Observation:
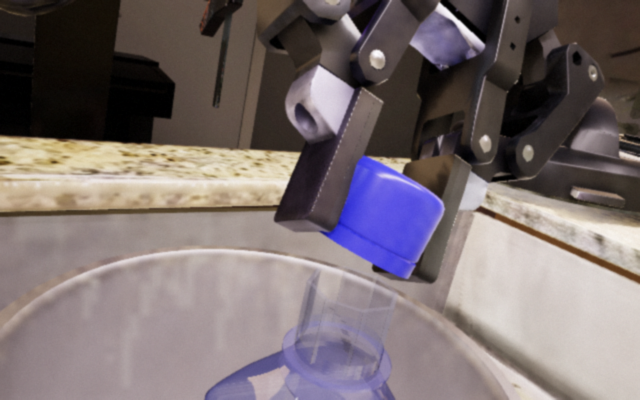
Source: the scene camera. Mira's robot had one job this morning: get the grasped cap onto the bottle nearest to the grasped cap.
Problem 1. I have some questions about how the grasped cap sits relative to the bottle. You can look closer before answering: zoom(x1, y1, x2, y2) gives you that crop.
zoom(250, 170, 450, 370)
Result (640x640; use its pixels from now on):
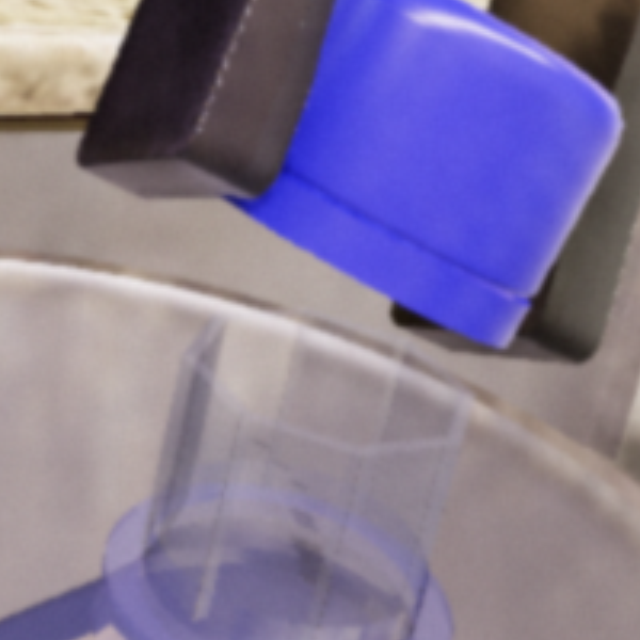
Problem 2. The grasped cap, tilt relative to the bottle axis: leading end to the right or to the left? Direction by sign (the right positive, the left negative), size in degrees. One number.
-15
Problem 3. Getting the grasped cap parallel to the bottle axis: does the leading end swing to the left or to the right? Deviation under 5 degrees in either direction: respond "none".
Right
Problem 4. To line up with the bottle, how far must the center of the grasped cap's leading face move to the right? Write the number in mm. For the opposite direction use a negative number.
2
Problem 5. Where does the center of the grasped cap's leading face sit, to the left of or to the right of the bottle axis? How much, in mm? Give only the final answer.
2 mm left
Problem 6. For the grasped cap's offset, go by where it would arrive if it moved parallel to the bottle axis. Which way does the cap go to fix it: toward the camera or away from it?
Toward the camera, 1 mm.
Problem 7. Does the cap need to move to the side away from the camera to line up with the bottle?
No
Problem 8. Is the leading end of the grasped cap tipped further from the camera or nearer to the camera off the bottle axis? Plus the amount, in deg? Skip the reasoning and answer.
16 degrees nearer
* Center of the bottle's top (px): x=330, y=374
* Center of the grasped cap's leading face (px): x=341, y=251
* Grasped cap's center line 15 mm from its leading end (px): x=428, y=97
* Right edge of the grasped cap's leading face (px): x=506, y=344
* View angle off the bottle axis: 64 degrees
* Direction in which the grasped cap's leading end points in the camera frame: [-0.49, 0.87, 0.03]
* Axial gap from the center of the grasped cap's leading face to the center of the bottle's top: 11 mm
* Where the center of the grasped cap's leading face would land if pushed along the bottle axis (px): x=314, y=363
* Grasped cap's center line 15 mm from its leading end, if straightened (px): x=382, y=86
